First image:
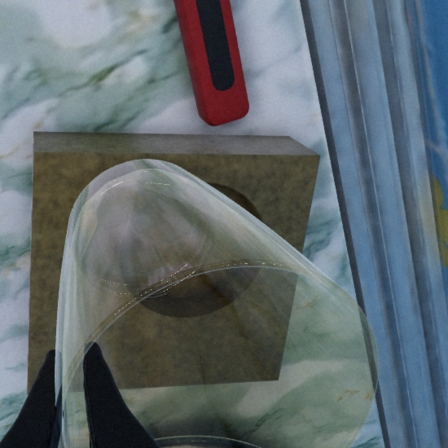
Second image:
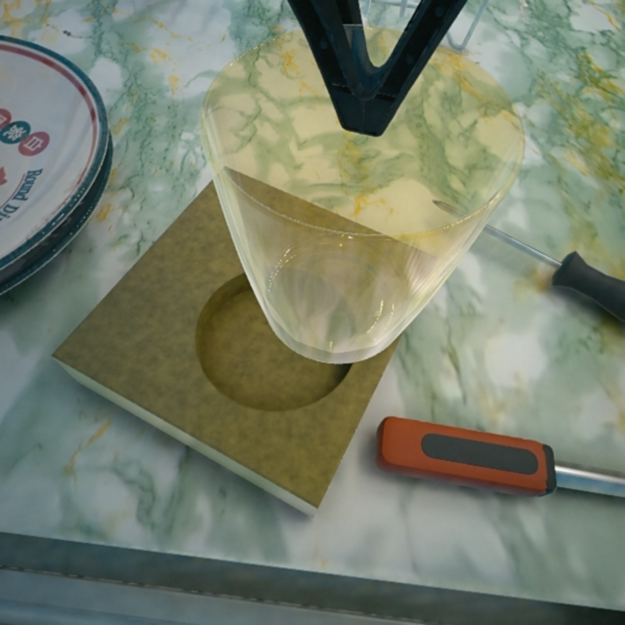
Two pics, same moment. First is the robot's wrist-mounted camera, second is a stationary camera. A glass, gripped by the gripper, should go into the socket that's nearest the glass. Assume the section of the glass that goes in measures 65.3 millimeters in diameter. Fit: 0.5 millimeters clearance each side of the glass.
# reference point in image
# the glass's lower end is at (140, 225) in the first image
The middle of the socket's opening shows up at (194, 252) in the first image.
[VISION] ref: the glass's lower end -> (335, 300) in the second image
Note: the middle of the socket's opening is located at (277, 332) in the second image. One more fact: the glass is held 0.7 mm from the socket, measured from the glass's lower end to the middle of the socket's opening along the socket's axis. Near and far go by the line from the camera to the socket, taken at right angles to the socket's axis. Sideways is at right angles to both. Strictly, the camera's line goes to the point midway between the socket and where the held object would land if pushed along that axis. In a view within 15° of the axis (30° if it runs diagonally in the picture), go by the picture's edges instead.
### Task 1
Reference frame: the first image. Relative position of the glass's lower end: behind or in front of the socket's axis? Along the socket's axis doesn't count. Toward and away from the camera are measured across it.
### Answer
In front
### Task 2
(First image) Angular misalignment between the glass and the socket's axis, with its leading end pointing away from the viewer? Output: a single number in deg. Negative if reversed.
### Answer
-1
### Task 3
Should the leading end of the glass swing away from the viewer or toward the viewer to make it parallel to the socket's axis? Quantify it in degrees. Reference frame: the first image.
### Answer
1 degree away
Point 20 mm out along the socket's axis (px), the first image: (210, 279)
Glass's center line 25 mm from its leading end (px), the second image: (340, 265)
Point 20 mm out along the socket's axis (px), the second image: (276, 307)
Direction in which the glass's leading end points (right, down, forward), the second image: [-0.04, 0.50, 0.86]
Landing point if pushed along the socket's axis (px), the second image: (335, 300)
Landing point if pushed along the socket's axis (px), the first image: (139, 224)
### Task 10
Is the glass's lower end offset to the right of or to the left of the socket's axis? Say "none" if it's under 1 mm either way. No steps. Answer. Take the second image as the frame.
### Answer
Right
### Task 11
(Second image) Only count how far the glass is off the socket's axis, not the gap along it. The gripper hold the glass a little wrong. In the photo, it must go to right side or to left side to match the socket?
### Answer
Left side
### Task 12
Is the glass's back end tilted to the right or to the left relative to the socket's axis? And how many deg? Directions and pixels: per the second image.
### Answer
1 degree left
